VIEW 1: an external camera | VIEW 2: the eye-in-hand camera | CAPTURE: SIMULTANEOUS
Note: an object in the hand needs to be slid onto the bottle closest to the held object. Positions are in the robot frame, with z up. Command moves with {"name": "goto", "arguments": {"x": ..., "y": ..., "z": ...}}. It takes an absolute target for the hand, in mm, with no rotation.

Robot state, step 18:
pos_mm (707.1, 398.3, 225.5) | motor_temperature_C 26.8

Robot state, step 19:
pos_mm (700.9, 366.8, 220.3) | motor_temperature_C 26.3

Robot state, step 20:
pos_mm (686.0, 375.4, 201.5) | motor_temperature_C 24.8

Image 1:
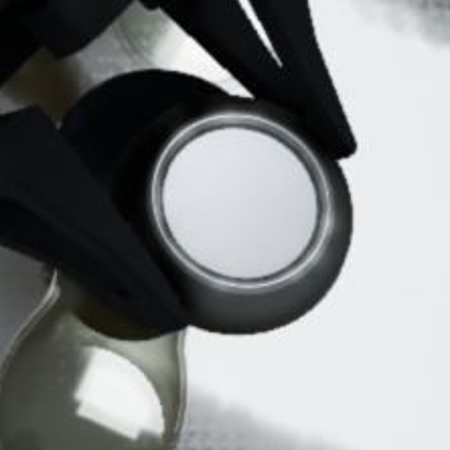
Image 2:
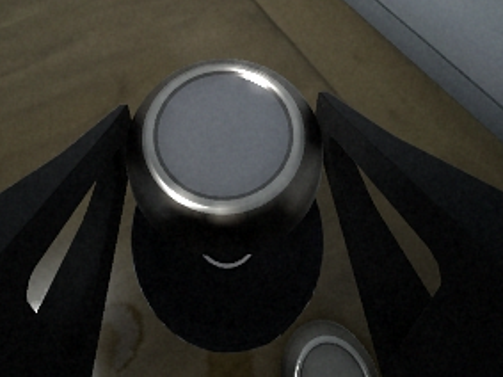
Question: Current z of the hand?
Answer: 201.5 mm
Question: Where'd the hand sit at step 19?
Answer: (700.9, 366.8, 220.3)
